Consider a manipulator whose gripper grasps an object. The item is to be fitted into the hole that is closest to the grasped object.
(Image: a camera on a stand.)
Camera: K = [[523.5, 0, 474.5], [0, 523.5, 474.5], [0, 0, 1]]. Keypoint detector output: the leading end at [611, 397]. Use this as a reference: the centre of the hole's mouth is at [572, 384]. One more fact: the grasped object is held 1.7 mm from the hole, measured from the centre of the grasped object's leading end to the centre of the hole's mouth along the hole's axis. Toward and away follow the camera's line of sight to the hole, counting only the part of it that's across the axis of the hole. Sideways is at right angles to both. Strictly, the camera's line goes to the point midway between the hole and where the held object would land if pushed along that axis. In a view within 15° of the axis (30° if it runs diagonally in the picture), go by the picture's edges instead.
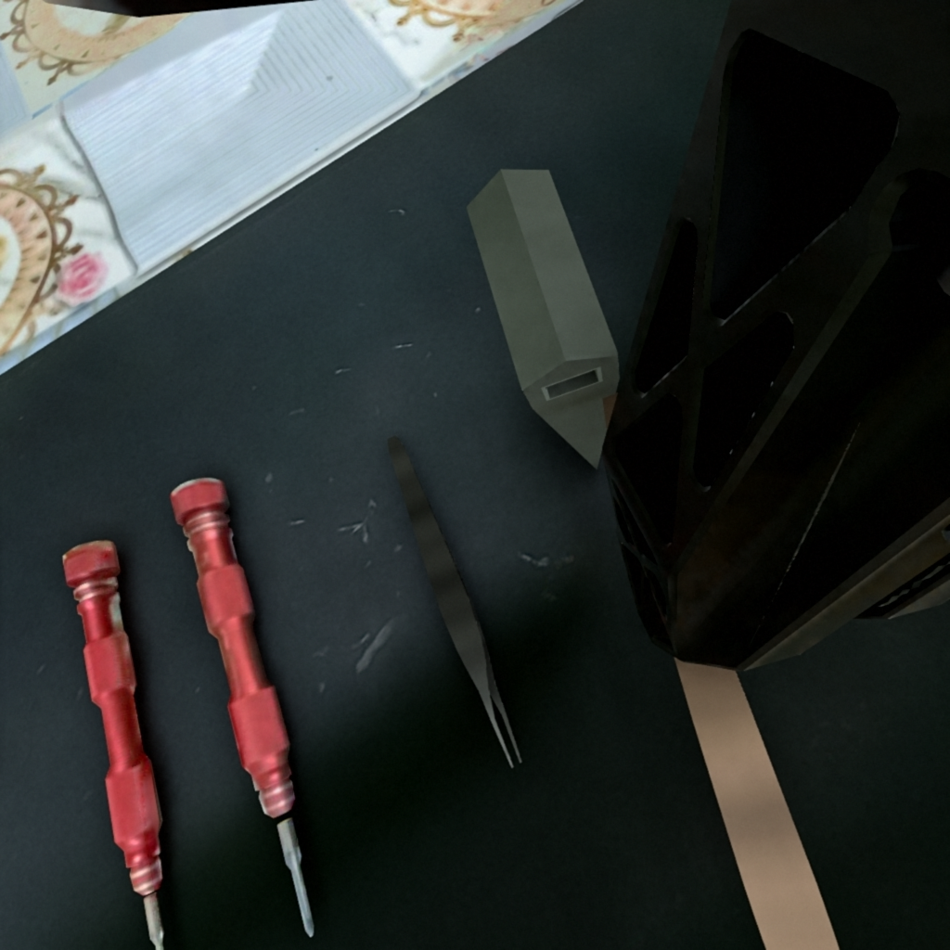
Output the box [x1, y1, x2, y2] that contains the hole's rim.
[545, 369, 598, 398]
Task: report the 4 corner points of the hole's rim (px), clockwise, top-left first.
[545, 387], [596, 369], [598, 381], [550, 398]
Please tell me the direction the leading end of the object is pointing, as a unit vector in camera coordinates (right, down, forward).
[-0.23, -0.93, 0.30]
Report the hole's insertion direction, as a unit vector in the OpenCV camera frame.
[-0.24, -0.92, 0.31]
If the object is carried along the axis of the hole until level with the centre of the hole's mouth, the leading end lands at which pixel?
[609, 389]
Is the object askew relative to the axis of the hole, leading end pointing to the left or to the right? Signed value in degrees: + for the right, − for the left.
+1
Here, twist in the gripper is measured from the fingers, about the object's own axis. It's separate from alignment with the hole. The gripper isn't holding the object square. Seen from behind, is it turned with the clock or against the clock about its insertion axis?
It's turned against the clock.
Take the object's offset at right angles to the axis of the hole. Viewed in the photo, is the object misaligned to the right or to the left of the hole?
Right
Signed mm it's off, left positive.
-6 mm
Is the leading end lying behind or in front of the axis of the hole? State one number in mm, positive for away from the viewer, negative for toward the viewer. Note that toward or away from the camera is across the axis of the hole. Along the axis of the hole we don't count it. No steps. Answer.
+8
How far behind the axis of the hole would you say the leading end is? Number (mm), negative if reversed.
+8
